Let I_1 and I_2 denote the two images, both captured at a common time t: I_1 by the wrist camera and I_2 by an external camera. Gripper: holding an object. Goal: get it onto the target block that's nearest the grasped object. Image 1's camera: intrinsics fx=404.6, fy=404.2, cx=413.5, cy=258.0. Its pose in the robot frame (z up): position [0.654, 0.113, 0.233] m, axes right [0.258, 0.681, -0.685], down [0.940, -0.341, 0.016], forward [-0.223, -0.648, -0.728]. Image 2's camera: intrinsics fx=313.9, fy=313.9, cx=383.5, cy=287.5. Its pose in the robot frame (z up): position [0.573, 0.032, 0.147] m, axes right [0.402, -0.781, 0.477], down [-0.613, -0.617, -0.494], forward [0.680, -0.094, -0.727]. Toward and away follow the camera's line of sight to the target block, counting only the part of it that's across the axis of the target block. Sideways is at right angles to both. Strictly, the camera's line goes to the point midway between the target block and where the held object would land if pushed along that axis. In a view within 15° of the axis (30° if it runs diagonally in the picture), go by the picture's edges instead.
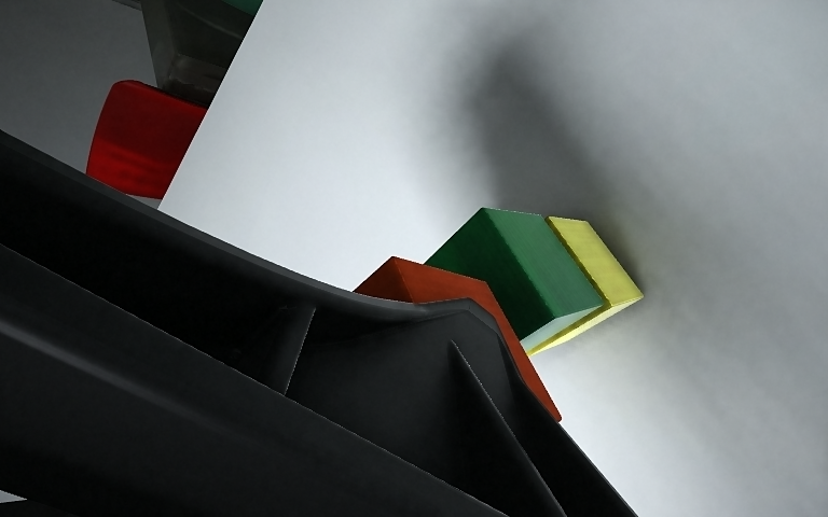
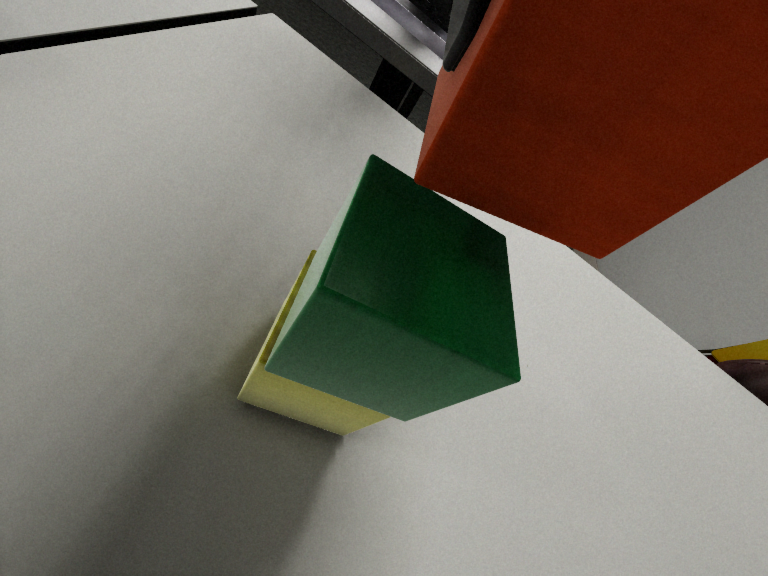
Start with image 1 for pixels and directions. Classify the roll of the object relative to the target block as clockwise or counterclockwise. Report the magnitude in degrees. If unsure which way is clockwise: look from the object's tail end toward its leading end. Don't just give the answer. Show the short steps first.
Across its leading end, its midline runs from [436, 317] to [498, 452]
Matched to the target block, that would run from [437, 317] to [496, 453]
So it's rolled about 1° counterclockwise
Answer: Counterclockwise, 1 deg
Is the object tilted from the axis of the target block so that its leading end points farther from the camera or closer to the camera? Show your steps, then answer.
If it were straight, the object would be seen about 40° from end-on
It's seen about 32° from end-on
Its tail end leans 40 - 32 = 8° closer to the camera, so its leading end points farther from the camera
Answer: Farther
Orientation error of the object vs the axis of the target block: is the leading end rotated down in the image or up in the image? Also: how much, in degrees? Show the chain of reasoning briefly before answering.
Leading end at [464, 379]
10 mm back along its center line: [448, 380]
If it were straight, that would be at [446, 386]
The difference has a component of 5.3 px up in the image
At about 3.15 px/mm, that's 5.3 / 3.15 = 1.7 mm
Its tail end leans asin(1.7 / 10) = 10° that way, so its leading end points down in the image
Answer: Down, 10 deg
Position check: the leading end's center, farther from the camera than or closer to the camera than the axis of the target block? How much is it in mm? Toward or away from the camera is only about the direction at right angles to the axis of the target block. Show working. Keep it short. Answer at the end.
Image 1: leading end at [464, 379], target block at [470, 294]
Image 2: leading end at [509, 159], target block at [439, 254]
Let g be the gap along the axis, d the offset away from image 1's camera, and s the offset downward in image 1
s ≈ 29.2 mm
In image 1 it looks 6.5 mm out along the axis: 0.58 g + 0.8 d - 0.12 s = 6.5
In image 2 it looks 31.1 mm out along the axis: 0.82 g + 0.1 d + 0.57 s = 31.1
Solving: g = 17.7 mm, d = -0.3 mm
Answer: Closer, 0.3 mm
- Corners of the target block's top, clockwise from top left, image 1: [406, 277], [481, 204], [556, 318], [459, 380]
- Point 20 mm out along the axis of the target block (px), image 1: [438, 299]
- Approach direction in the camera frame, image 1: [0.69, -0.02, 0.73]
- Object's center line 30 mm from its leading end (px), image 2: [609, 34]
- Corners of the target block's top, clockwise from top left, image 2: [371, 150], [507, 235], [524, 383], [315, 287]
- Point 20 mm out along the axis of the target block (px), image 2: [498, 198]
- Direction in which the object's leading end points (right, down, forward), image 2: [-0.30, 0.46, 0.83]
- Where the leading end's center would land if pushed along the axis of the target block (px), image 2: [466, 204]
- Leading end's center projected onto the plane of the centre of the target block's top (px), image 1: [492, 368]
